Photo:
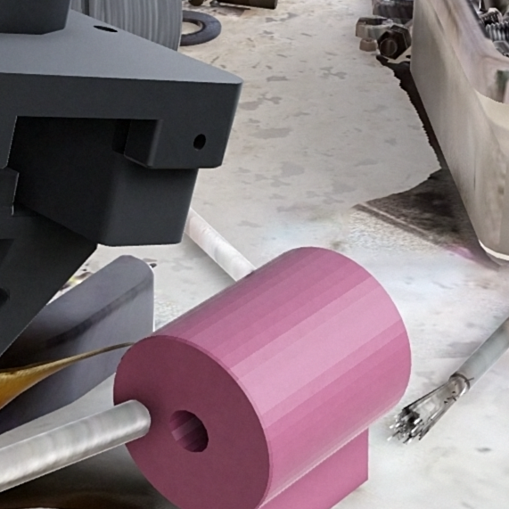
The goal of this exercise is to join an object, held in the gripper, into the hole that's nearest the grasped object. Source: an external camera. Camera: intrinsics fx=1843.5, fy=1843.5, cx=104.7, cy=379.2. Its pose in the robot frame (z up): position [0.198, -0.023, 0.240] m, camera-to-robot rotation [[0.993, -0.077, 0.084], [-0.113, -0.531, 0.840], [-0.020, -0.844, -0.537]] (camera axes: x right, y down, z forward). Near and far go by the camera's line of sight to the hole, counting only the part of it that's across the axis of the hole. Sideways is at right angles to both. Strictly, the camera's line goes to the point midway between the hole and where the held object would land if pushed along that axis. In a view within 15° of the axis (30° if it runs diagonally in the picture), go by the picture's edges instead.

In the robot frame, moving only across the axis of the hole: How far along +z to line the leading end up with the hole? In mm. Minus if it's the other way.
-2

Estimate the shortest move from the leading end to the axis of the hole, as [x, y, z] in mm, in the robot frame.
[6.1, -6.9, -1.5]

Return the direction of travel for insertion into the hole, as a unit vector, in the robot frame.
[0.75, 0.67, 0.00]

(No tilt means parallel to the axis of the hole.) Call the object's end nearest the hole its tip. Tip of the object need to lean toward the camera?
No

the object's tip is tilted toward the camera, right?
yes

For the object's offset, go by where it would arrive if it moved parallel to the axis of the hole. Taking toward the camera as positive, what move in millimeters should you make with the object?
5 mm

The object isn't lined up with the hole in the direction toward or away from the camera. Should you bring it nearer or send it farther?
Nearer

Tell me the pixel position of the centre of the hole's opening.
(188, 431)

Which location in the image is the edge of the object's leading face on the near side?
(151, 409)

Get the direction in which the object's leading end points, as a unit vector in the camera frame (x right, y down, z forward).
[0.77, -0.27, 0.57]

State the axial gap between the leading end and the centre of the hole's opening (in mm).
3

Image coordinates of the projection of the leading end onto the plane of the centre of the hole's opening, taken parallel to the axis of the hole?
(153, 408)

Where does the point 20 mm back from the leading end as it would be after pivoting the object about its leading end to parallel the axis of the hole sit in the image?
(74, 459)
